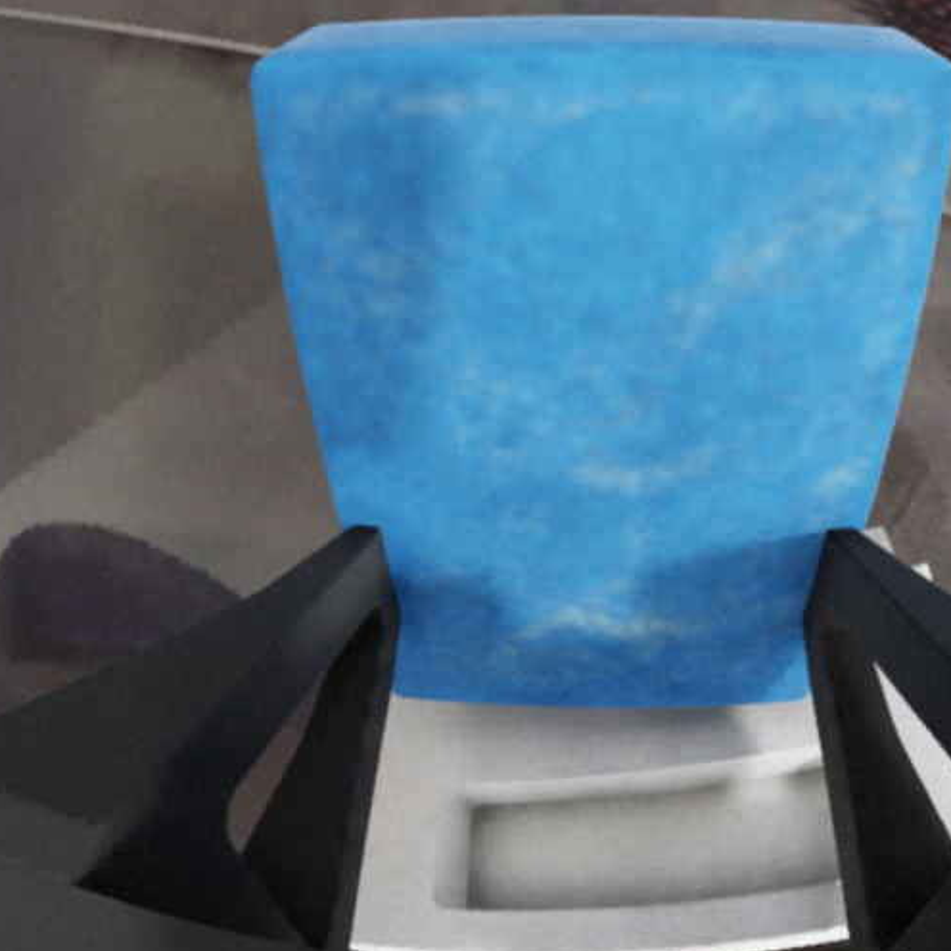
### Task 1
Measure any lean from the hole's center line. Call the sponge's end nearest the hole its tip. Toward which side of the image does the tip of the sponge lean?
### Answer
Left

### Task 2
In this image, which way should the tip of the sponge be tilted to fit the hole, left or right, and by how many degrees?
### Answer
Right, 15 degrees

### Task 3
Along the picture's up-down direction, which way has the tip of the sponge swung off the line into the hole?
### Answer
Downward

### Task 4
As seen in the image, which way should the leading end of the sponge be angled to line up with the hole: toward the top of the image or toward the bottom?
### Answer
top

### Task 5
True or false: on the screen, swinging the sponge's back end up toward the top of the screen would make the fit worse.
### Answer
True

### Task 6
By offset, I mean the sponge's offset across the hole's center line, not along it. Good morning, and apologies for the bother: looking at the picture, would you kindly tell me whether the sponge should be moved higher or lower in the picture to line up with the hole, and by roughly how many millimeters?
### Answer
Lower, by 30 mm

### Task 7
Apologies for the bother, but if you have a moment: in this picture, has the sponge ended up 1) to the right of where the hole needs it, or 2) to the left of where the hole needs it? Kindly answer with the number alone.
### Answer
2
